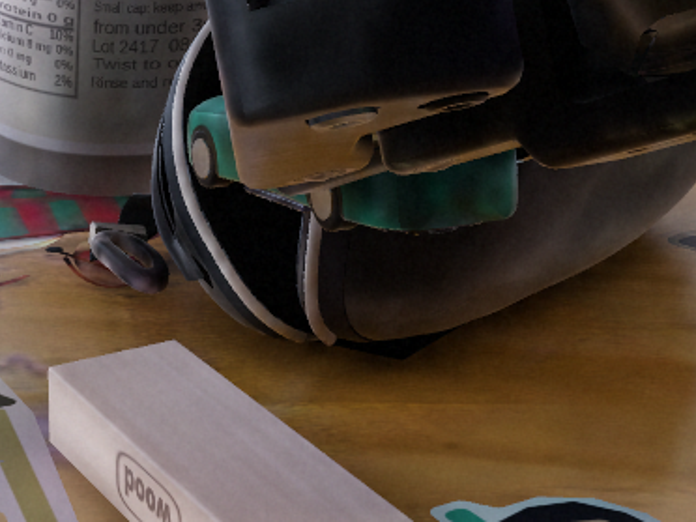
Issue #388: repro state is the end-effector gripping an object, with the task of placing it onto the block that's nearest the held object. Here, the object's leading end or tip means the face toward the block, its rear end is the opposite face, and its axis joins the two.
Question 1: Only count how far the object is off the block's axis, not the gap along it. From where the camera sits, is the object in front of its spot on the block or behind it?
behind

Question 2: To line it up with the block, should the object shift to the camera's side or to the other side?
the camera's side

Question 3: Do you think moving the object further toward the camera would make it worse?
No

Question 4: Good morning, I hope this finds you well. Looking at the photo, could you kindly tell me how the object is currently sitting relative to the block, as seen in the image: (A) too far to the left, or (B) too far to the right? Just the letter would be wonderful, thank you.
B

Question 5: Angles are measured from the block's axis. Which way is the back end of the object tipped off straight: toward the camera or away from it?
The back end is tipped away from the camera.

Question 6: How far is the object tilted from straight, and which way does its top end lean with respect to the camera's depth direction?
7 degrees, top end away from the camera

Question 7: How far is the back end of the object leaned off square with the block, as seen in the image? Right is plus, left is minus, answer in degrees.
-4°

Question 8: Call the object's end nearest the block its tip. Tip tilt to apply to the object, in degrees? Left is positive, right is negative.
+4°
